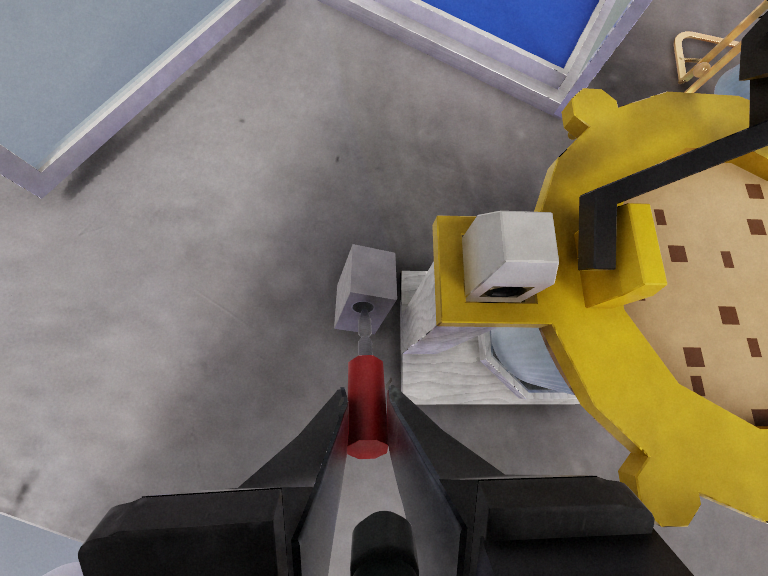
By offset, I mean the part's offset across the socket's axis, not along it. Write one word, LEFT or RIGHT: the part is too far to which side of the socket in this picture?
RIGHT
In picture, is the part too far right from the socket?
Yes
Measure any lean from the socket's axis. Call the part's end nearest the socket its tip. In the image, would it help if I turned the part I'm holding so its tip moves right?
Yes
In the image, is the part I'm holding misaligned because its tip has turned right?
No
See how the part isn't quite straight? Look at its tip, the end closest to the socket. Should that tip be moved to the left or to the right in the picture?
Right
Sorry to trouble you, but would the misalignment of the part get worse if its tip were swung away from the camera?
Yes
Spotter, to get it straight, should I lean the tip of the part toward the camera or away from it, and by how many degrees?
Toward the camera, 14°
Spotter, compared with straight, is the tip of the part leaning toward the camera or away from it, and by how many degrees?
Away from the camera, 14°
